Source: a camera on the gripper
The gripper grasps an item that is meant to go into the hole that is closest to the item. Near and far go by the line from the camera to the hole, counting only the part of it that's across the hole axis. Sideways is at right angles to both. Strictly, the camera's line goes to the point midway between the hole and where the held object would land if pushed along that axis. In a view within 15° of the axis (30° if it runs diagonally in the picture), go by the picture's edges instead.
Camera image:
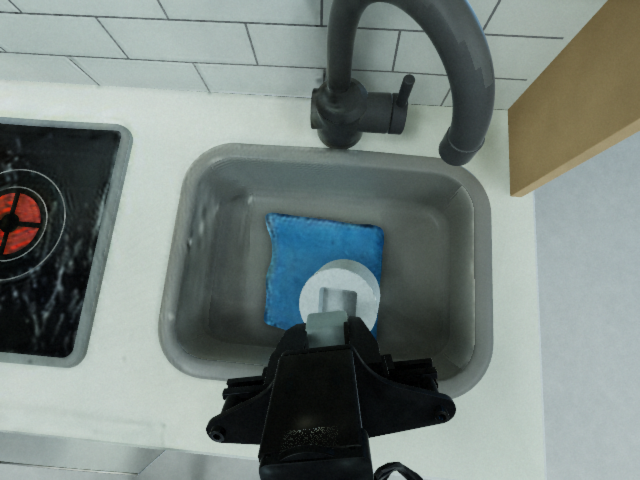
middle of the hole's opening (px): [337, 307]
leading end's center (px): [328, 329]
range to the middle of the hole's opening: 23.8 cm
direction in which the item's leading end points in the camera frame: [0.04, -0.18, 0.98]
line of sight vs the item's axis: 26°
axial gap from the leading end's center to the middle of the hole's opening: 0.030 m
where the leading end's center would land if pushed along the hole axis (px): [337, 312]

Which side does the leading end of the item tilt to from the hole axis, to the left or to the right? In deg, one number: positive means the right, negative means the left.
-11

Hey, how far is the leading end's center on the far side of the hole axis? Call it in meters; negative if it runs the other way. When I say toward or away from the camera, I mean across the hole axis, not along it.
0.003

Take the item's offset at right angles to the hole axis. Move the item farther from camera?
No

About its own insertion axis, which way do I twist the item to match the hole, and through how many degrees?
Clockwise, through 10 degrees.

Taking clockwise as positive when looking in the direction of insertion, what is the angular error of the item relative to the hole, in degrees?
-10°

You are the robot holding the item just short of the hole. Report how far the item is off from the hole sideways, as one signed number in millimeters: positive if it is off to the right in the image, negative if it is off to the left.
+2 mm
